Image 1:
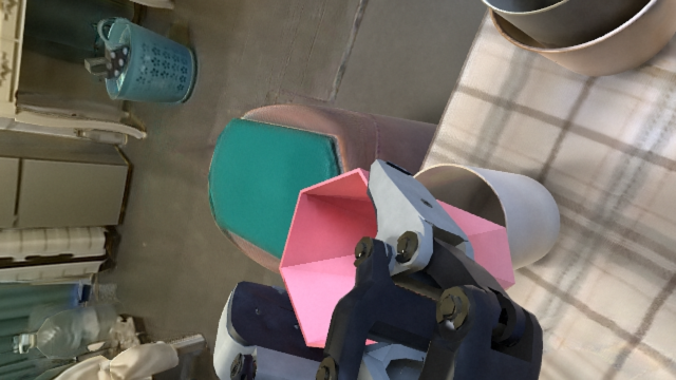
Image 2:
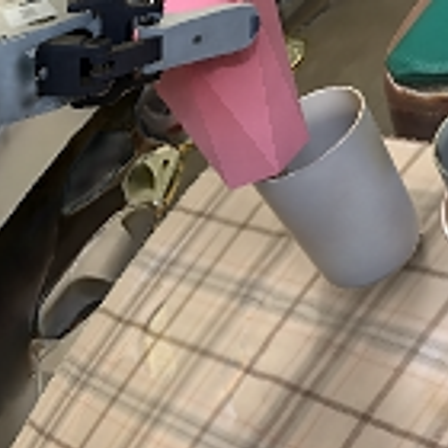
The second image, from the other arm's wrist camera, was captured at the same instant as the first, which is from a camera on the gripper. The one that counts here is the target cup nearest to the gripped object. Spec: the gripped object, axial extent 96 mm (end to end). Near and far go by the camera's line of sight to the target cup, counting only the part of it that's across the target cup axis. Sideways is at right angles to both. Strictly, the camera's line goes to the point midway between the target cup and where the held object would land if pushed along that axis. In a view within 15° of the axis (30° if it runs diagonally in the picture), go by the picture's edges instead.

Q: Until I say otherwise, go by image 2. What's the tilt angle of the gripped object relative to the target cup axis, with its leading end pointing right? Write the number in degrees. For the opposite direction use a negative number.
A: -7
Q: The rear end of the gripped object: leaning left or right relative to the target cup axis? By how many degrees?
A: 7° right
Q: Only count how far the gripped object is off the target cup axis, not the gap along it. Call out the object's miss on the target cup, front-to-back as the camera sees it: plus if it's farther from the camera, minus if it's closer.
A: -3.0 mm
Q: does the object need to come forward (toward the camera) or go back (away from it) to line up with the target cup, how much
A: back, 3.0 mm
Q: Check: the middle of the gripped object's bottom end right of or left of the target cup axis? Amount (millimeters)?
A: 23.4 mm left
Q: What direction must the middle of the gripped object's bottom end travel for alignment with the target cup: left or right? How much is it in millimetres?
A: 23.4 mm right
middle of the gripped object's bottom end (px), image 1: (467, 260)
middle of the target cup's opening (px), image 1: (444, 226)
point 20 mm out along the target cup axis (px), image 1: (425, 228)
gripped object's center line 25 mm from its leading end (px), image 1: (440, 260)
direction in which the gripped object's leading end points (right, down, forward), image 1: [0.75, 0.12, 0.65]
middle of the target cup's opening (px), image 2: (301, 132)
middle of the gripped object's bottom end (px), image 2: (261, 154)
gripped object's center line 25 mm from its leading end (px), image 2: (245, 118)
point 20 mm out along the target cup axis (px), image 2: (285, 105)
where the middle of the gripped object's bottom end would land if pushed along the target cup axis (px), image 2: (265, 160)
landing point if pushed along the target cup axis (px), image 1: (471, 259)
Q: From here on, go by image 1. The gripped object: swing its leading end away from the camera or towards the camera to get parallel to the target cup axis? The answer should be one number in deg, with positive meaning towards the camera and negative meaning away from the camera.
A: -3
